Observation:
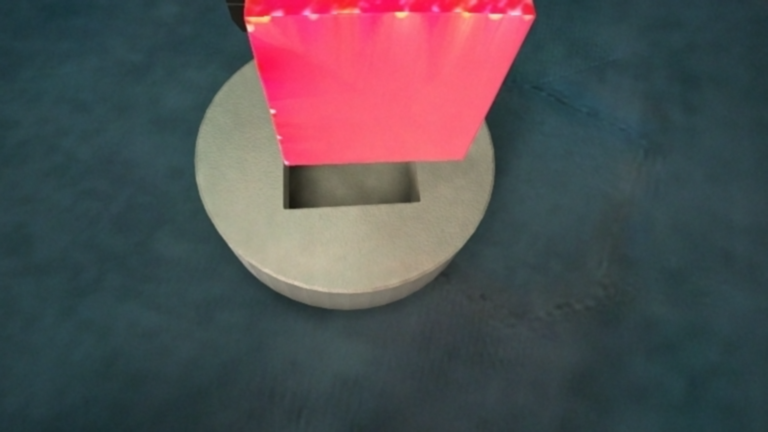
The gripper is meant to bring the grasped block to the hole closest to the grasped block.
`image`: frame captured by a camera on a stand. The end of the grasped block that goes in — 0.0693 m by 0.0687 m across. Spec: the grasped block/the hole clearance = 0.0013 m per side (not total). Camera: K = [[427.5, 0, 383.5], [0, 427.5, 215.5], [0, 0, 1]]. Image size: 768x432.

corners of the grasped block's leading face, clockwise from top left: (284, 21), (442, 22), (465, 161), (284, 166)
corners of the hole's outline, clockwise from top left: (282, 93), (406, 91), (422, 202), (283, 209)
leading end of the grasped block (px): (370, 88)
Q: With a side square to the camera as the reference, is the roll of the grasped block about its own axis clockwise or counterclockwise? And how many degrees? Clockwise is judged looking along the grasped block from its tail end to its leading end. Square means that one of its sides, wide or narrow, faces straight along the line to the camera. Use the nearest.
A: 9 deg counterclockwise
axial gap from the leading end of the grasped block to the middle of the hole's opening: 61 mm
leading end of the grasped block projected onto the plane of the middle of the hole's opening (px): (363, 163)
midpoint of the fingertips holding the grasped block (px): (375, 26)
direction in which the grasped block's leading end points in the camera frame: [-0.09, 0.36, 0.93]
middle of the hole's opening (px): (349, 145)
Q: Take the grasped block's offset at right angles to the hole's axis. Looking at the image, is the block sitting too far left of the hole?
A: No
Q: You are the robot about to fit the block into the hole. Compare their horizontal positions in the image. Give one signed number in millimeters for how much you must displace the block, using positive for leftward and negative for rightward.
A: +8 mm
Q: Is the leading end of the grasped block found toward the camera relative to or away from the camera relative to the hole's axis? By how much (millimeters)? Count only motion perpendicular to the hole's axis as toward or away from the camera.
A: 11 mm toward
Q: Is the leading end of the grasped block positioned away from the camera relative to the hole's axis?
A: no
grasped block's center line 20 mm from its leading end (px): (374, 52)
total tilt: 2 deg
